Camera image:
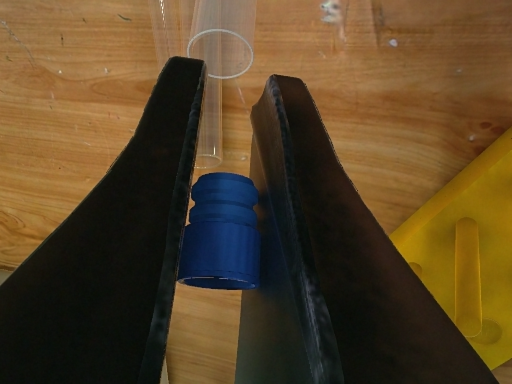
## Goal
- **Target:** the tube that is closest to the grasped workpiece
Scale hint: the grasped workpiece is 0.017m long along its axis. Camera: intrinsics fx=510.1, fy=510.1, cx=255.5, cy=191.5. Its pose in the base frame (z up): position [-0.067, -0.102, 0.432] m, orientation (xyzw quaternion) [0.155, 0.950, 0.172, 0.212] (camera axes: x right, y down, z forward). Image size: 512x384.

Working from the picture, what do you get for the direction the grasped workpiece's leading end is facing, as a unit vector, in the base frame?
[-0.11, -0.74, -0.66]
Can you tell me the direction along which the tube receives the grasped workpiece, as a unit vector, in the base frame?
[0.00, -0.62, -0.78]
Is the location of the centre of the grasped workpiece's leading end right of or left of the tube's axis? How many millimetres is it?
3.1 mm right
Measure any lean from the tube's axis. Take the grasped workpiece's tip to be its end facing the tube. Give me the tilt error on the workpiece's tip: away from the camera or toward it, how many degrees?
Toward the camera, 12°
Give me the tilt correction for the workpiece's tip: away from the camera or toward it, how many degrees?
Away from the camera, 12°
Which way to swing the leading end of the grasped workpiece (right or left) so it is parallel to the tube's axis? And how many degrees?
1° right
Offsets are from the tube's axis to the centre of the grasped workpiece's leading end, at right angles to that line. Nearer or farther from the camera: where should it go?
nearer
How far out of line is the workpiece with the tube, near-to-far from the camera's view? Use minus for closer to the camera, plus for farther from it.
+3.9 mm
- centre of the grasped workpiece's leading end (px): (225, 182)
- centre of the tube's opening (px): (220, 55)
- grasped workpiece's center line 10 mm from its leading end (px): (221, 241)
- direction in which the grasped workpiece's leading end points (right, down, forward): [0.05, -0.95, 0.32]
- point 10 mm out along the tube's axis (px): (215, 98)
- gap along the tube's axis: 24.3 mm
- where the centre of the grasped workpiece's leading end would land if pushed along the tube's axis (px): (235, 72)
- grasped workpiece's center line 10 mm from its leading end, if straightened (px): (220, 237)
